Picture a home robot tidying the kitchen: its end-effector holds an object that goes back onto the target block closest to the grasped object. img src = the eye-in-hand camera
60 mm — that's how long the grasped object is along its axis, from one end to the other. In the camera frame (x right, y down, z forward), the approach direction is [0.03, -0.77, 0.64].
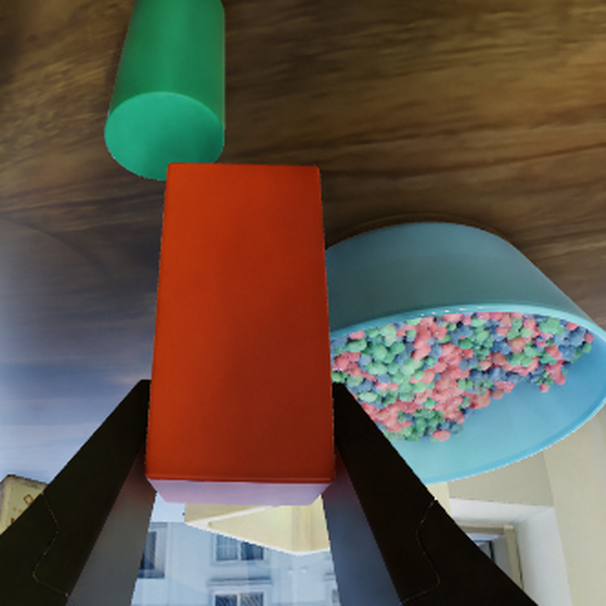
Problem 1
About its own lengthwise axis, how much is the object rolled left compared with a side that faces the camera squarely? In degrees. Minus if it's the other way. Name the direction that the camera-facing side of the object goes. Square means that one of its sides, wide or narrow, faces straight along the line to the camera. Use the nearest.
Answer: 0
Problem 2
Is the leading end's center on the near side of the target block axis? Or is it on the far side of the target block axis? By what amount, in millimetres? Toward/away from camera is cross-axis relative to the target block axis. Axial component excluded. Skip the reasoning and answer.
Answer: near side, 3.5 mm
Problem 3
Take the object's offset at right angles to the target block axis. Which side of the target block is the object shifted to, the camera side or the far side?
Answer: The camera side, 3.5 mm.
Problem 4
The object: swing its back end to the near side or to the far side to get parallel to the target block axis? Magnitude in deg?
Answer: near side, 10 degrees
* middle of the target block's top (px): (163, 139)
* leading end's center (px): (243, 203)
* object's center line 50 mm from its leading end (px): (239, 442)
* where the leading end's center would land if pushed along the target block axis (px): (242, 133)
